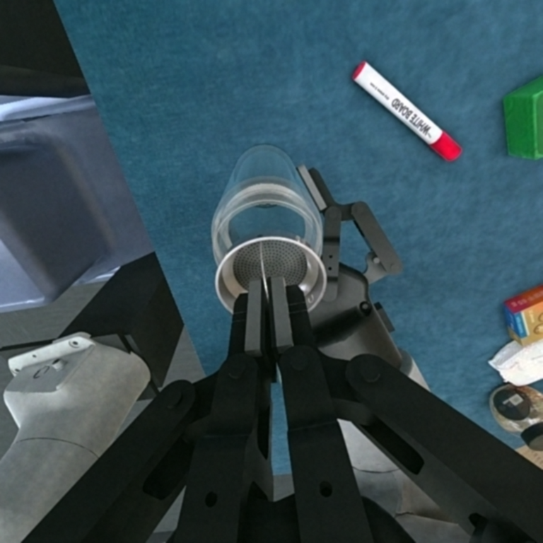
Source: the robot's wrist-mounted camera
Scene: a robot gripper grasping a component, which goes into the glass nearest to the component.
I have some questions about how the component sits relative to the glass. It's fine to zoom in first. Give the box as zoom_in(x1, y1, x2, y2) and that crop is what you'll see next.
zoom_in(150, 150, 320, 320)
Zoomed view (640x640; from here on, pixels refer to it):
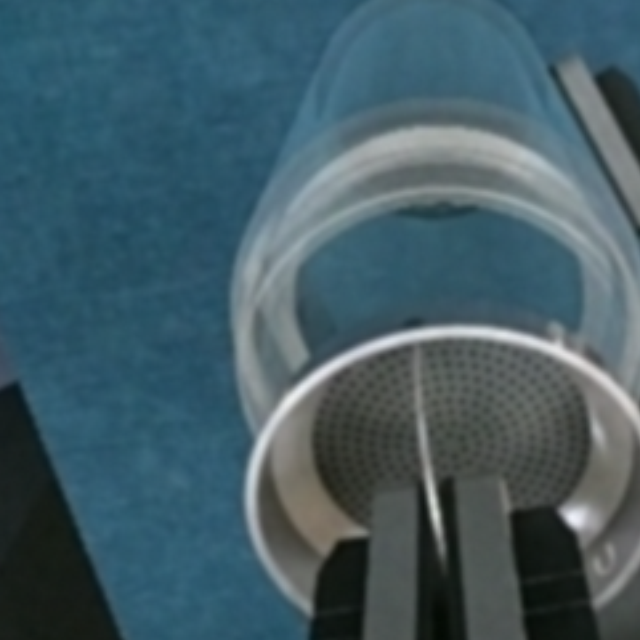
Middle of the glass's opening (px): (443, 384)
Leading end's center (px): (452, 445)
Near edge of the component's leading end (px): (445, 303)
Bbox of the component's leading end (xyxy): [295, 303, 608, 563]
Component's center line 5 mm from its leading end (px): (453, 466)
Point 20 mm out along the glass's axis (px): (446, 454)
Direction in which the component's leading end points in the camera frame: [-0.04, -0.58, 0.82]
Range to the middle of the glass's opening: 15.1 cm
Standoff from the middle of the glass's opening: 18.7 mm
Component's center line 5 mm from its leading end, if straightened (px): (453, 464)
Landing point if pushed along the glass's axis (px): (448, 381)

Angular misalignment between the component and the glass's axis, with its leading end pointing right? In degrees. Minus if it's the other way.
0

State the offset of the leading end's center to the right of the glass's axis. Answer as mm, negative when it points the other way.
0.9

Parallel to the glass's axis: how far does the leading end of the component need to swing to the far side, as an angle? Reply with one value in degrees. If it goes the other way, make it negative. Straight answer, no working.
4

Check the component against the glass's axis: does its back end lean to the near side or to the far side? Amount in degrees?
4° to the far side
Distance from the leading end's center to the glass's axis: 1.0 mm
